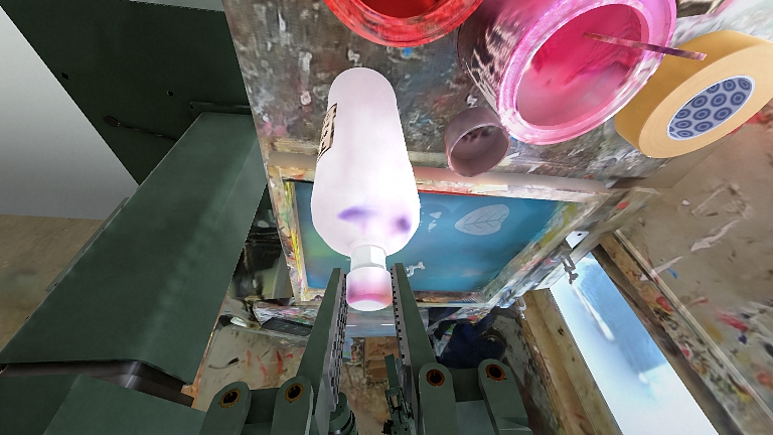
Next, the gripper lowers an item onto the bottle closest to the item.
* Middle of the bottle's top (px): (368, 271)
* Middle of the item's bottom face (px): (369, 278)
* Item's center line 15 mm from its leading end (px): (369, 301)
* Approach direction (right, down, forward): [-0.06, -0.75, 0.66]
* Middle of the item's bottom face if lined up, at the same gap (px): (368, 279)
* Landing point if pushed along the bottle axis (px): (368, 270)
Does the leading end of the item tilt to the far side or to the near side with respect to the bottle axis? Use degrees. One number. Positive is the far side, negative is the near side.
0
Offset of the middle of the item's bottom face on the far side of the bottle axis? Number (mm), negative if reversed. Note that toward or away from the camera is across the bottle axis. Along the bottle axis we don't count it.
-1.6
